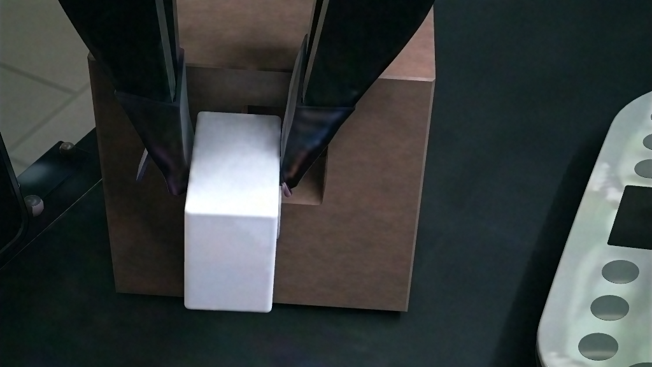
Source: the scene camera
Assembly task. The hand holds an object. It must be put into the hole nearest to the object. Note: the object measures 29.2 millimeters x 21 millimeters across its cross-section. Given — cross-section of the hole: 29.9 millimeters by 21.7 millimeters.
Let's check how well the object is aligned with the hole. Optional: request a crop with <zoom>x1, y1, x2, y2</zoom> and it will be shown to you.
<zoom>130, 50, 430, 350</zoom>
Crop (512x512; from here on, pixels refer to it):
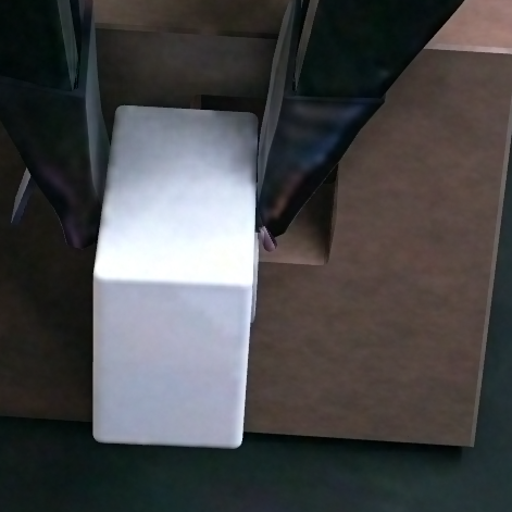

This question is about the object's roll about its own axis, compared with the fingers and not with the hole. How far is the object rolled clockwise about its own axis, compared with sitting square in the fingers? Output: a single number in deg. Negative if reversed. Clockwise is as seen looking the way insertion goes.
-1

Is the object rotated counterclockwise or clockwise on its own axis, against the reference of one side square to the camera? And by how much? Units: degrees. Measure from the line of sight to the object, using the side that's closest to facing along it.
2° counterclockwise

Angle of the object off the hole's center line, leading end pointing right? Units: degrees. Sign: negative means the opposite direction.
-4

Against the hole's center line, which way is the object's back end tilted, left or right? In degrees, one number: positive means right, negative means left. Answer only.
4

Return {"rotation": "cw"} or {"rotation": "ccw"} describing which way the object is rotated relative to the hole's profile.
{"rotation": "cw"}

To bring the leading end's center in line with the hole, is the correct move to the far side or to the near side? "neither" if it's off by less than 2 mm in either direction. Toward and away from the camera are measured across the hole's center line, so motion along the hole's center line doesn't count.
neither

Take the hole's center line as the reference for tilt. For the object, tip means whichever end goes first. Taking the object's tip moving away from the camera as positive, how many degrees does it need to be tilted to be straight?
-3°

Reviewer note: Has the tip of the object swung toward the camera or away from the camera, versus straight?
The tip has swung 3° away from the camera.
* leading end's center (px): [184, 191]
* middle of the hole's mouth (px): [262, 182]
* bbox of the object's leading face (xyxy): [114, 101, 258, 275]
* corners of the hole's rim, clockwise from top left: [184, 93], [341, 103], [334, 266], [187, 256]
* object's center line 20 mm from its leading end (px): [176, 281]
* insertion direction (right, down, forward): [0.06, -0.64, 0.76]
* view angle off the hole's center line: 39°
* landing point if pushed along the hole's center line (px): [188, 168]
